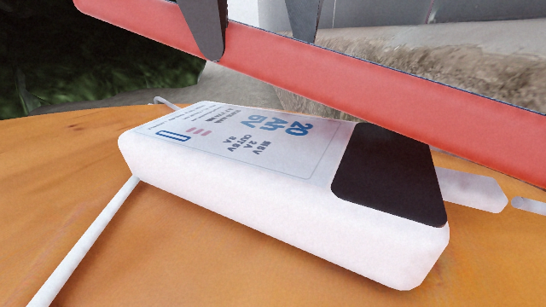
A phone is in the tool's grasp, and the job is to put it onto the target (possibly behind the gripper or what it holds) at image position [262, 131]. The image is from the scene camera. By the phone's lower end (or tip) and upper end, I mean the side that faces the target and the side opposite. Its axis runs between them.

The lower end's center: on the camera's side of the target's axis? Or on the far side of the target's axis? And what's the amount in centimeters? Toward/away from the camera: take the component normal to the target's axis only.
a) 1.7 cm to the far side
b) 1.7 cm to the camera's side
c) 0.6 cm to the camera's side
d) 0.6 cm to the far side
c

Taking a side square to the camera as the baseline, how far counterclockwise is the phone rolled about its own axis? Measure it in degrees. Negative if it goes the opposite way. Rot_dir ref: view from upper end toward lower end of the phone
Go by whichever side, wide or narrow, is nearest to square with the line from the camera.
-13.9

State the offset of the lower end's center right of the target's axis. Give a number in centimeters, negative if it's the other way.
2.1

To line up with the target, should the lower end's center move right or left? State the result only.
left

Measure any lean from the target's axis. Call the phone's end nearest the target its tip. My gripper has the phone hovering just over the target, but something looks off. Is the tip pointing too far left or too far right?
Too far left.

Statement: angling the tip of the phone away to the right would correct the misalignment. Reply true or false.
true

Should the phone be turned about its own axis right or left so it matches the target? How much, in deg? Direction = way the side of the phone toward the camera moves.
1.5° left

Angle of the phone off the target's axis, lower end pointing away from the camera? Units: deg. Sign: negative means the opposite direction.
-2.1

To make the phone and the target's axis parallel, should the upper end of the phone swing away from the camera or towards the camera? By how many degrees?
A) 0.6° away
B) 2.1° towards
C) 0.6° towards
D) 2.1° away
B

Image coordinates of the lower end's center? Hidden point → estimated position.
(309, 78)

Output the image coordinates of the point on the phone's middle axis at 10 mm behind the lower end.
(318, 51)

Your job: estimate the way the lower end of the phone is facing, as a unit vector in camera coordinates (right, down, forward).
[-0.26, 0.83, 0.49]

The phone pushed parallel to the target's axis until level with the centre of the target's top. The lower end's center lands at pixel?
(306, 136)
